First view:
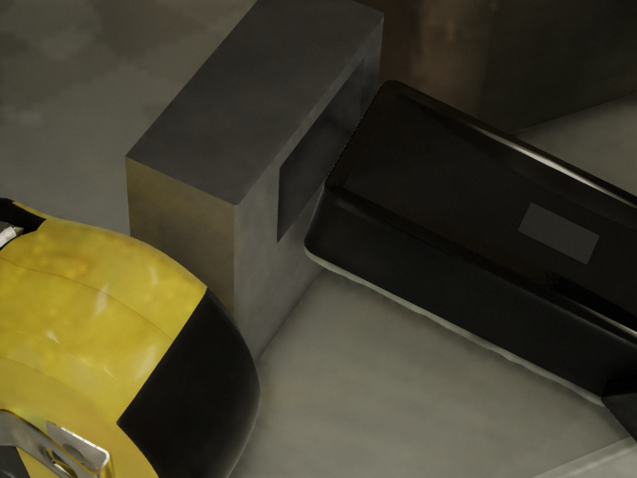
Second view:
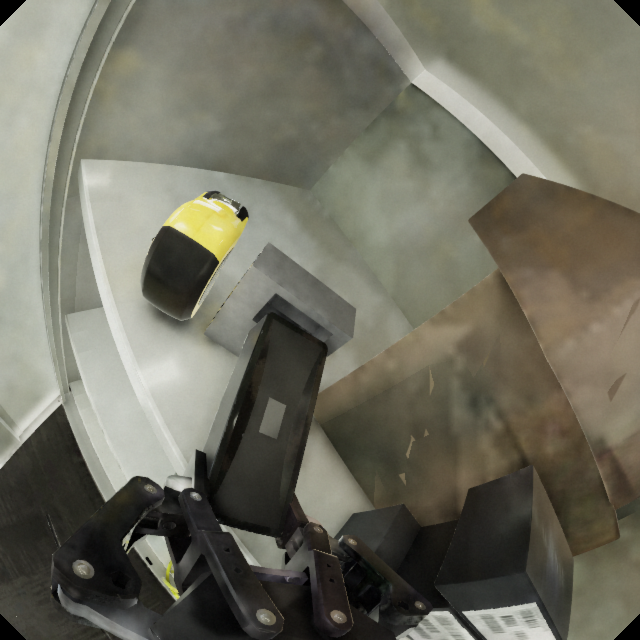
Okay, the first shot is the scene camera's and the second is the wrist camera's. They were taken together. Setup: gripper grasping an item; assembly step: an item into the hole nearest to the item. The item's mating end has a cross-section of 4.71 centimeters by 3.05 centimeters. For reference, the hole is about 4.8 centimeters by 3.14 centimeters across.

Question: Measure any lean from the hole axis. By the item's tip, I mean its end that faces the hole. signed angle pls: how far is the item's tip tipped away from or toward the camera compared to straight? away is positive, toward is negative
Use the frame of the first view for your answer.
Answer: -11.5°

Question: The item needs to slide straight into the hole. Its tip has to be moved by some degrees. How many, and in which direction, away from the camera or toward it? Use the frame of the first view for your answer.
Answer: 11.5 degrees, away from the camera.

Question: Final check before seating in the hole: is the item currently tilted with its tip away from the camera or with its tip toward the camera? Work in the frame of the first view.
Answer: It is tilted with its tip 11.5° toward the camera.

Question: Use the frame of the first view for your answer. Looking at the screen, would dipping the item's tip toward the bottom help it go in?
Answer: Yes

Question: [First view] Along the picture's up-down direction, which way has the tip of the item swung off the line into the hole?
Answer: Upward

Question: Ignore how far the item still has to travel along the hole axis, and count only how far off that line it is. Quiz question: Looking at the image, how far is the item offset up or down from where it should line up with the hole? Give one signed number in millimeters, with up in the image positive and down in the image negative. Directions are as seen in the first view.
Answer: -1.2 mm

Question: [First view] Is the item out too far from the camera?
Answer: Yes

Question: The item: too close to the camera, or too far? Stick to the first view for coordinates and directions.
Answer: Too far
